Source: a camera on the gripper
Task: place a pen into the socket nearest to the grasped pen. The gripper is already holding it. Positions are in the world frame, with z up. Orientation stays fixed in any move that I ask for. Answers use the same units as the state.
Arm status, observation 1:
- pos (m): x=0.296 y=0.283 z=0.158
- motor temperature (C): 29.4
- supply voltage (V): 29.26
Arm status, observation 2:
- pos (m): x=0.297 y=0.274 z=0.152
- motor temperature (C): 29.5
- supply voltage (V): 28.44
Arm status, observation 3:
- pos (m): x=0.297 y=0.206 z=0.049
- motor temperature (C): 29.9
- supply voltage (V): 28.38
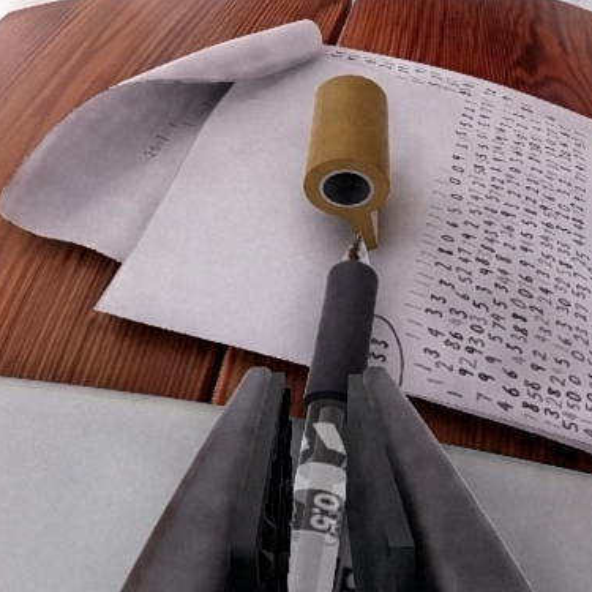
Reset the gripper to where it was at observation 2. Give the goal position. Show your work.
Now at x=0.297 y=0.206 z=0.049
Move by x=0.000 y=0.068 z=0.103
x: 0.297 + 0.000 = 0.297
y: 0.206 + 0.068 = 0.274
z: 0.049 + 0.103 = 0.152
Answer: x=0.297 y=0.274 z=0.152
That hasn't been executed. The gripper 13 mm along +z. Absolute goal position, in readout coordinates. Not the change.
x=0.297 y=0.206 z=0.062
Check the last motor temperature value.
29.9 C
